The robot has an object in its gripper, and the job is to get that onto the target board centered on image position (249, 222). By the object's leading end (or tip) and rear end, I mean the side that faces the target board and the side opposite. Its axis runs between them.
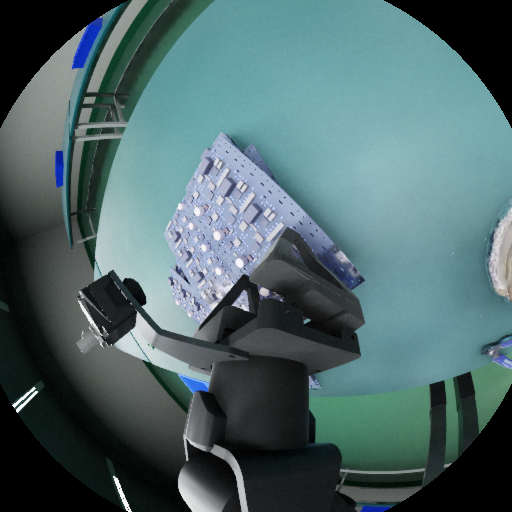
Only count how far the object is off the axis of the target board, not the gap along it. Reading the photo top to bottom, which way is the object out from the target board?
Toward the bottom
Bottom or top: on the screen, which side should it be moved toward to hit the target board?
top
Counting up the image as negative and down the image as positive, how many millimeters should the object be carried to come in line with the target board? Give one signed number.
-13.4 mm
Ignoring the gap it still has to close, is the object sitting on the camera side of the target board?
Yes
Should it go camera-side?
No.
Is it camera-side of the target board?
Yes.
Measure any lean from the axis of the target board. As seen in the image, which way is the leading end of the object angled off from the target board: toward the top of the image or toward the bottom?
bottom
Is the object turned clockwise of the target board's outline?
No.
